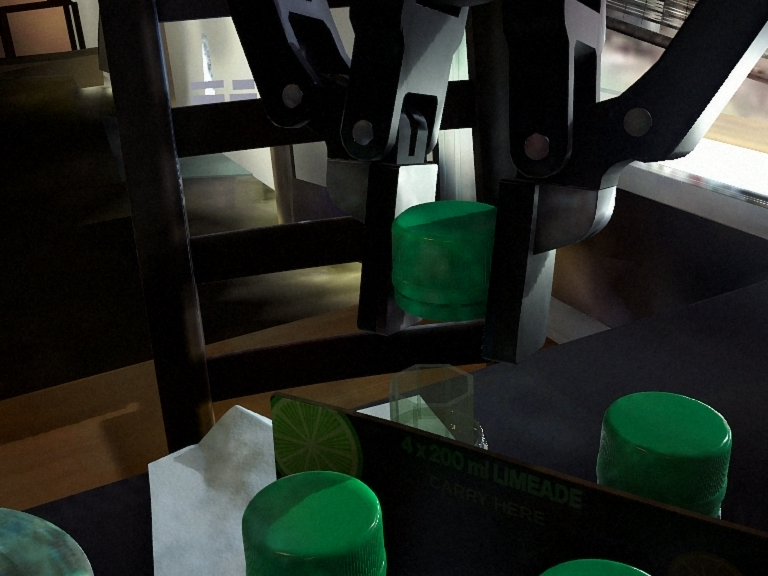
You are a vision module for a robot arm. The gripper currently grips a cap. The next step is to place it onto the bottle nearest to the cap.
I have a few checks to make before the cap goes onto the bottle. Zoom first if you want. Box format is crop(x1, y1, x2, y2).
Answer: crop(300, 150, 620, 470)
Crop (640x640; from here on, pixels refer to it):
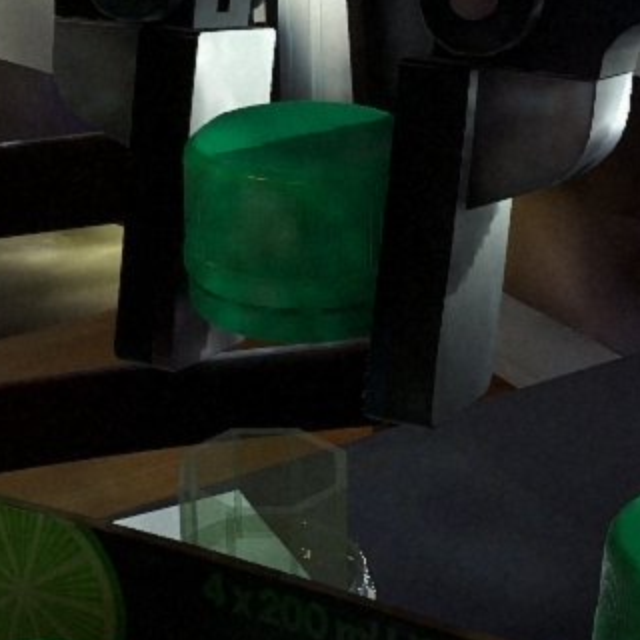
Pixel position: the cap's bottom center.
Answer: (303, 292)
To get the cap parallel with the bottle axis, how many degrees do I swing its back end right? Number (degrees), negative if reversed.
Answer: 0
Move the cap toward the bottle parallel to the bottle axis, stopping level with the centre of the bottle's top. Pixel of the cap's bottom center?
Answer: (305, 470)
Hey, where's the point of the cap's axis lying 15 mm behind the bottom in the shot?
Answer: (302, 165)
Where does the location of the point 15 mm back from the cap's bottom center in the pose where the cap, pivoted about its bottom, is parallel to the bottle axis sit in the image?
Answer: (301, 164)
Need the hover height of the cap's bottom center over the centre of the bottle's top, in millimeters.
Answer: 22.6 mm
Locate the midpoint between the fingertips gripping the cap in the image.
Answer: (301, 378)
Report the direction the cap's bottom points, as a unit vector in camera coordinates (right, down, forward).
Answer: [0.04, 0.91, 0.42]
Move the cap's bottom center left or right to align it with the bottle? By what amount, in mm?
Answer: left, 4.9 mm
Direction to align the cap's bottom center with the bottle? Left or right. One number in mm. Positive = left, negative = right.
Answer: 4.9
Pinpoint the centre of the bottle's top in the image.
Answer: (263, 468)
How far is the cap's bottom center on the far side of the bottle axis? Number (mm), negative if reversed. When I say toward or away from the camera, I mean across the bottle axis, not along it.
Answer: -0.5
